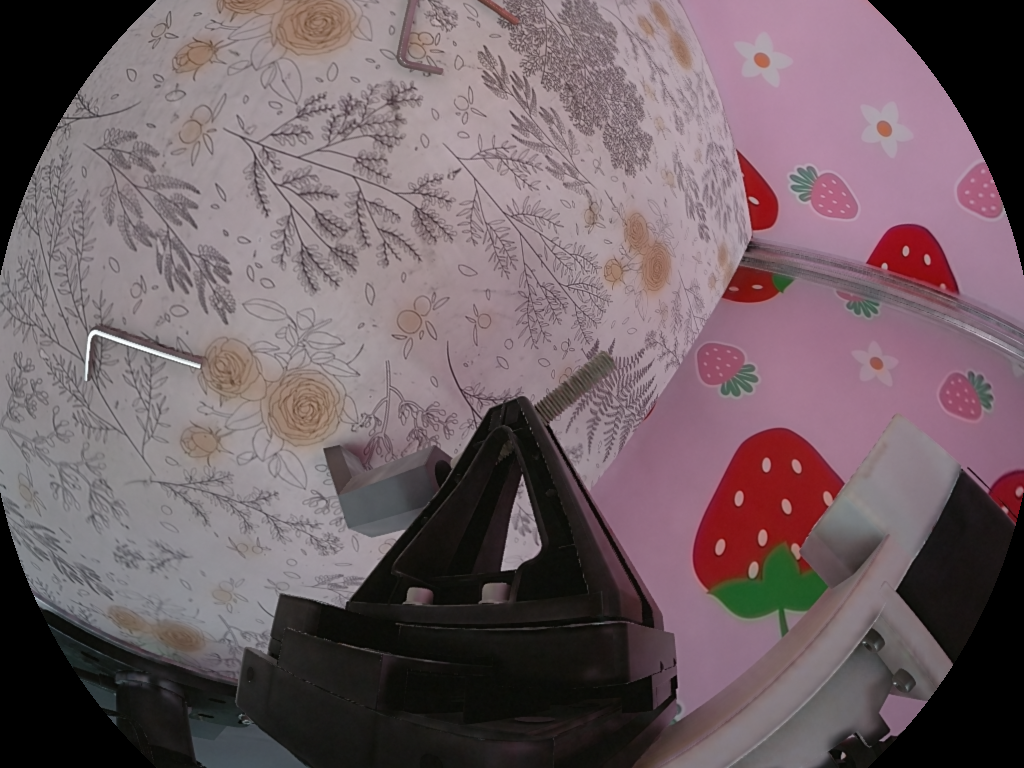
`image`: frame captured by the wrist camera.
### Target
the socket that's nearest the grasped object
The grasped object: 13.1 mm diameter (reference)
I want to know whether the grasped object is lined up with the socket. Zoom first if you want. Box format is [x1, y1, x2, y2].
[330, 320, 620, 610]
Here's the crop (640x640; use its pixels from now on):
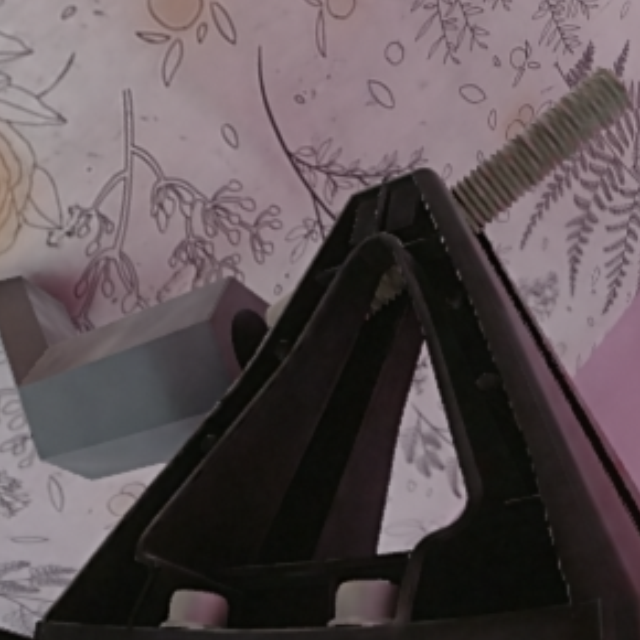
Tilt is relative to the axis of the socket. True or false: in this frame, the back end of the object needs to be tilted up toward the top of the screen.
False
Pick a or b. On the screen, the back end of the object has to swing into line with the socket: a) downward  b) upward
a
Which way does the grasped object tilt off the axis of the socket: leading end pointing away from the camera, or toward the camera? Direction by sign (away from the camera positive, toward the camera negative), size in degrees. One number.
-8
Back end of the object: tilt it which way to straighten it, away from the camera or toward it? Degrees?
Toward the camera, 8°
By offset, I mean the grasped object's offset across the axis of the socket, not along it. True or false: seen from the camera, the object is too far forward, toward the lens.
True
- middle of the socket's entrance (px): (258, 351)
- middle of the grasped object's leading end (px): (291, 344)
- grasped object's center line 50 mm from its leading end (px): (552, 138)
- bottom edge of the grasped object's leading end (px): (317, 379)
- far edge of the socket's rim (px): (277, 344)
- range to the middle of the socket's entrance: 13.5 cm
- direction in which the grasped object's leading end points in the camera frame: [-0.78, 0.63, 0.03]
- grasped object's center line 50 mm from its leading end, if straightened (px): (605, 224)
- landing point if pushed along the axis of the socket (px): (235, 364)
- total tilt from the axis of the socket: 19°
